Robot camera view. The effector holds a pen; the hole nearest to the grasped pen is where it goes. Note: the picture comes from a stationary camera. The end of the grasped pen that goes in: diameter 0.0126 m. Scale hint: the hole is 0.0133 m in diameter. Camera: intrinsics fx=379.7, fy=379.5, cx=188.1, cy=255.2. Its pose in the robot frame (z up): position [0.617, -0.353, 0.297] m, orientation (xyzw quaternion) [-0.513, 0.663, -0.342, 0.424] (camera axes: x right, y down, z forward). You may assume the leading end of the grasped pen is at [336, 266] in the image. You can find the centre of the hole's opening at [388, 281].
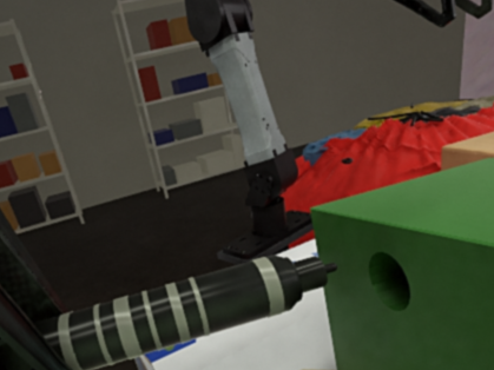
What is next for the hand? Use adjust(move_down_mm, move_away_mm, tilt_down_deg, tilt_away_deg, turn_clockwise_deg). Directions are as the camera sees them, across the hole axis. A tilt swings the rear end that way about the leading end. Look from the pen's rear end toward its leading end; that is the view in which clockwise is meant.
adjust(6.3, -0.5, 0, 0, 0)

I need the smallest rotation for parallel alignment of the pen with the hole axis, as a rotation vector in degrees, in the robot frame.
[0, 0, 0]

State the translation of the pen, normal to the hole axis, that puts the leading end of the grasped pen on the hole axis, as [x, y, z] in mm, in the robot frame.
[-3.9, -0.3, -5.0]

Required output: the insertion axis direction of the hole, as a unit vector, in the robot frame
[0.08, -1.00, 0.00]

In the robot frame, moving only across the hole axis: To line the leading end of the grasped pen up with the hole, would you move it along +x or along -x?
-x

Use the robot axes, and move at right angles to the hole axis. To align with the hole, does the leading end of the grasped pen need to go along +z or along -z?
-z
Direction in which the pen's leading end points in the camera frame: [0.96, -0.27, 0.09]
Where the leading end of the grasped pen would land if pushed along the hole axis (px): [376, 254]
